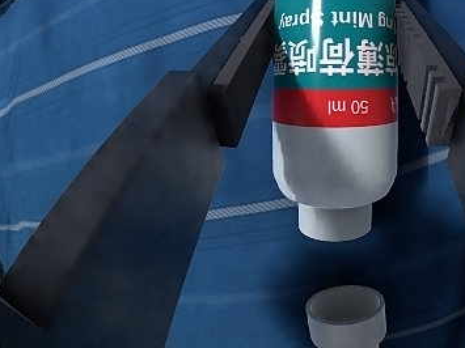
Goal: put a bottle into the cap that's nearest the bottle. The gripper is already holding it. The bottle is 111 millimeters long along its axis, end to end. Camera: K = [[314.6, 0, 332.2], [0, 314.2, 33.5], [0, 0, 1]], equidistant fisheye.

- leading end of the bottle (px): [335, 225]
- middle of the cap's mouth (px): [344, 303]
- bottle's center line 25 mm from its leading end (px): [335, 143]
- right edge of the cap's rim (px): [379, 299]
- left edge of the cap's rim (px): [309, 306]
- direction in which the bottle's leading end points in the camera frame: [0.00, 0.99, -0.17]
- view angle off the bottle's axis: 65°
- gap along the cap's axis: 29.9 mm
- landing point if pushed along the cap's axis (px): [344, 306]
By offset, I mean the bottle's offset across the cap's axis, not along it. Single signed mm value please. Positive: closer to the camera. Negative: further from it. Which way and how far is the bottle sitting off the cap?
1.7
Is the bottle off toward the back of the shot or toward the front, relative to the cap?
Toward the front
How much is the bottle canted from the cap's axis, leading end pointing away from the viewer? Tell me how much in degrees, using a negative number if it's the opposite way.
5
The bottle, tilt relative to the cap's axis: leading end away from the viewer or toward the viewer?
away
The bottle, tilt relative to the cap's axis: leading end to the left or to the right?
left
